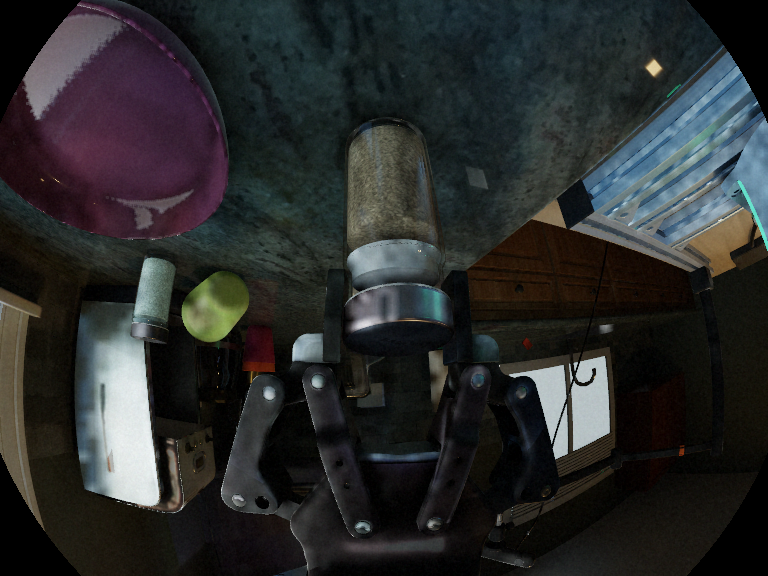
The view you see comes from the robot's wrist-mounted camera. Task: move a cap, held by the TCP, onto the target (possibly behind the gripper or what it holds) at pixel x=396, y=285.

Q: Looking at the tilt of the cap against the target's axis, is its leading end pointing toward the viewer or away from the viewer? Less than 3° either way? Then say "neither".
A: away
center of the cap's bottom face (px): [397, 309]
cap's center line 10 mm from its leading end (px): [399, 331]
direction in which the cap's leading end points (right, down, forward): [-0.05, -0.87, 0.50]
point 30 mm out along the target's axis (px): [400, 358]
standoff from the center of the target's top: 9.3 mm
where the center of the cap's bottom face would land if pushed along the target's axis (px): [396, 288]
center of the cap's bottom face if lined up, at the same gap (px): [397, 307]
